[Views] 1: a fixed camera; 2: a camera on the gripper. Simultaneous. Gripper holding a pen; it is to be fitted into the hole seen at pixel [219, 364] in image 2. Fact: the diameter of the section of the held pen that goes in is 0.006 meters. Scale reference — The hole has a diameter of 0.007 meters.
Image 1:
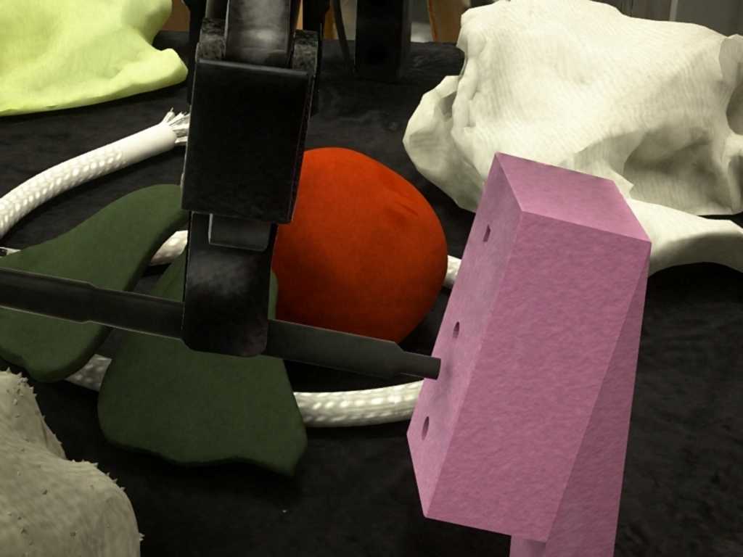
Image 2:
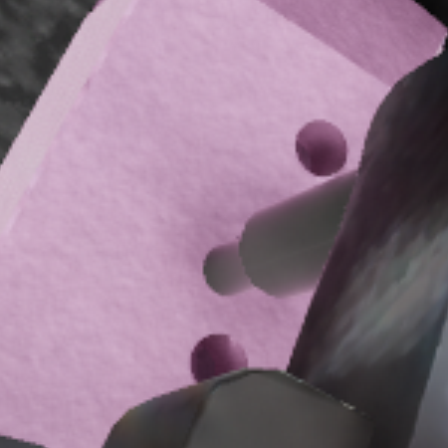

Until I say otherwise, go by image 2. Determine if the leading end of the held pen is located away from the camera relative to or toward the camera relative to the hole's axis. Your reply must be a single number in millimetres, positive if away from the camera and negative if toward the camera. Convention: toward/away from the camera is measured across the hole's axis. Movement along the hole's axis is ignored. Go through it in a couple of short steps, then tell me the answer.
Image 2: leading end at (227, 270), hole at (219, 364)
Image 1: leading end at (438, 369), hole at (455, 334)
Let g be the gap along the axis, d the offset away from image 2's camera, and s the offset downward in image 2
s ≈ -10.0 mm
In image 2 it looks 2.7 mm out along the axis: 0.38 g + 0.92 d + 0.08 s = 2.7
In image 1 it looks 2.4 mm out along the axis: 0.98 g + 0.2 d + 0.08 s = 2.4
Solving: g = 2.7 mm, d = 2.7 mm
So: 2.7
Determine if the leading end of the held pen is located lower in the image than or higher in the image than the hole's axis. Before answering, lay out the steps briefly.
Leading end at (227, 270), hole at (219, 364)
Gap along the axis ≈ 2.7 mm
Pushed straight in, it lands at (218, 273)
Its miss has a component of 88.0 px up in the image
Scale that way ≈ 8.83 px/mm
Offset = 88.0 / 8.83 = 10.0 mm
So: higher
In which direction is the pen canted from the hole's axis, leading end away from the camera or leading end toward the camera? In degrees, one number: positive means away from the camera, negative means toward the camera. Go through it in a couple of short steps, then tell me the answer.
If it were straight, the pen would be seen about 24° from end-on
It's seen about 28° from end-on
Its rear end leans 28 - 24 = 4° away from the camera, so its leading end points toward the camera
So: -4
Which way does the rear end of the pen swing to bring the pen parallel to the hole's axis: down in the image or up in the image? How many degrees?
down, 1 deg
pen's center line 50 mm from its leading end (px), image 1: (256, 335)
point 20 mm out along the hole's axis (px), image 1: (384, 318)
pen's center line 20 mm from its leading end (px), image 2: (315, 240)
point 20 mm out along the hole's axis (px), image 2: (294, 350)
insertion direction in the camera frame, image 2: [-0.43, 0.23, 0.87]
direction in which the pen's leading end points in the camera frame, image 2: [-0.48, 0.26, 0.84]
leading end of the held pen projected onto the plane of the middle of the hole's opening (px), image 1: (447, 371)
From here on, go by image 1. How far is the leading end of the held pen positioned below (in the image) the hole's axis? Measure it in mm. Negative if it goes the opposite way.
10.3
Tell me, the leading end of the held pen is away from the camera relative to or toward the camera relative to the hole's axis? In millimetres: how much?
toward, 1.0 mm
